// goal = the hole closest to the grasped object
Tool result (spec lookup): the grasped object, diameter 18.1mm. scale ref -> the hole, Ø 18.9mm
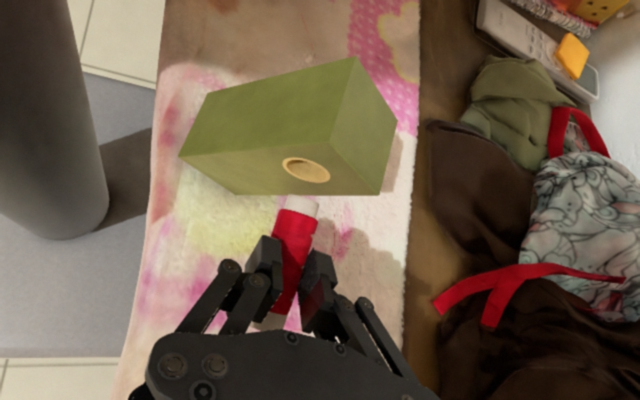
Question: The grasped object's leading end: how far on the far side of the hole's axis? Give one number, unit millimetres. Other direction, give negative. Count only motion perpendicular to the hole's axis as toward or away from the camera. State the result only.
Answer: 1
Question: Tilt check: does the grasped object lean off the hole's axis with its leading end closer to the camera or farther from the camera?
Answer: closer
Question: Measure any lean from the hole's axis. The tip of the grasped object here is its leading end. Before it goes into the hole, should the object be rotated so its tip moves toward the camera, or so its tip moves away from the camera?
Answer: It should be rotated so its tip moves away from the camera.
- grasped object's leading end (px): [304, 199]
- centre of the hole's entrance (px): [306, 170]
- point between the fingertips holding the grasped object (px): [288, 251]
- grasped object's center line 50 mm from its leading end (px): [268, 310]
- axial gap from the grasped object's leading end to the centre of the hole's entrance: 13 mm
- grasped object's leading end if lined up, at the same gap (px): [297, 196]
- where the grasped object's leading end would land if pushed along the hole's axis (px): [312, 173]
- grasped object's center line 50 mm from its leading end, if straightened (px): [267, 311]
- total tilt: 11°
